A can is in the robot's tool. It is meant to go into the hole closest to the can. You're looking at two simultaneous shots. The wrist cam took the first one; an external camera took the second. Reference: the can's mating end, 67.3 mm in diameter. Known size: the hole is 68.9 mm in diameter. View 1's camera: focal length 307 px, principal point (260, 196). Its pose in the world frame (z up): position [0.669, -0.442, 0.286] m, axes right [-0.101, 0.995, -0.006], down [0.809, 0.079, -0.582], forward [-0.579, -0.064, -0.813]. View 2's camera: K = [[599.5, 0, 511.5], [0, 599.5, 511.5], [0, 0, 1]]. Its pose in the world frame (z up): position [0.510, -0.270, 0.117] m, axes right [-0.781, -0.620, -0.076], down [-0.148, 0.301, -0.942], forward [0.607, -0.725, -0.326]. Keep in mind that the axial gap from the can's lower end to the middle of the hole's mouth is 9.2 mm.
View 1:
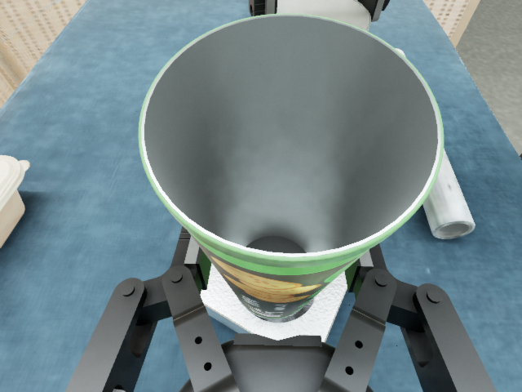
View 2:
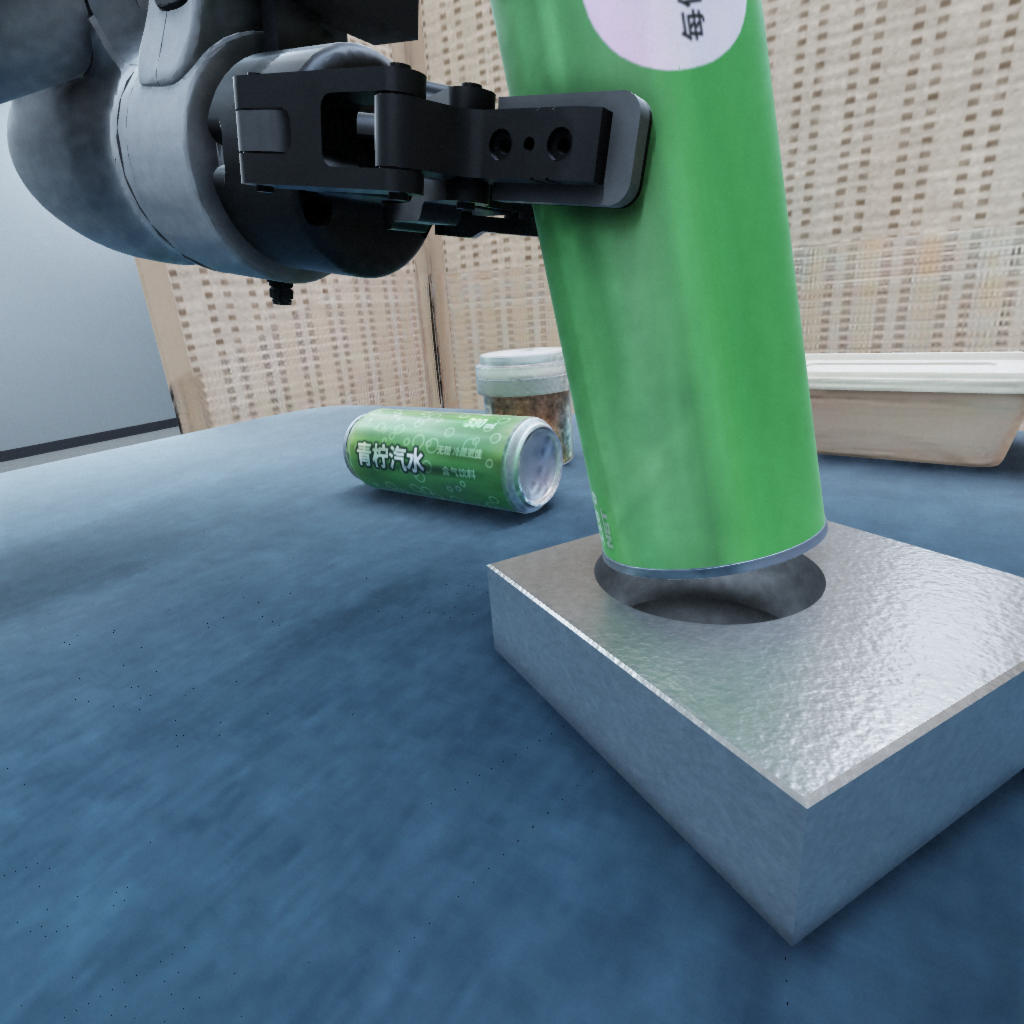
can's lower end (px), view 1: (273, 275)
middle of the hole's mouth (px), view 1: (277, 279)
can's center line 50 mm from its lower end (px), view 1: (274, 262)
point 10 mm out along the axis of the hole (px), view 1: (277, 275)
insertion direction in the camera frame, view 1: [0.01, 0.58, 0.81]
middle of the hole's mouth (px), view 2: (703, 569)
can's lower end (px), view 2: (708, 538)
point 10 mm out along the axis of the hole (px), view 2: (704, 540)
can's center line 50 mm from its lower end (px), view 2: (682, 381)
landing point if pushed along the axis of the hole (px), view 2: (707, 565)
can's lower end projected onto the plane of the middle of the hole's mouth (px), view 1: (273, 279)
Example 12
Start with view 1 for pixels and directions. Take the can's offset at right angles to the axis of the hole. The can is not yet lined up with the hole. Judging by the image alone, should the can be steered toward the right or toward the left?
Toward the right
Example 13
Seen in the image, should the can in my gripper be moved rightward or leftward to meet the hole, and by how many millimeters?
Rightward, 4 mm
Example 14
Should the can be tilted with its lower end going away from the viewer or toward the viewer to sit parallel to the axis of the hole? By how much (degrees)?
toward, 11 degrees
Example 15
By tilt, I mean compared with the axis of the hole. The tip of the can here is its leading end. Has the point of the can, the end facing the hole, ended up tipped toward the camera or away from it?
Away from it
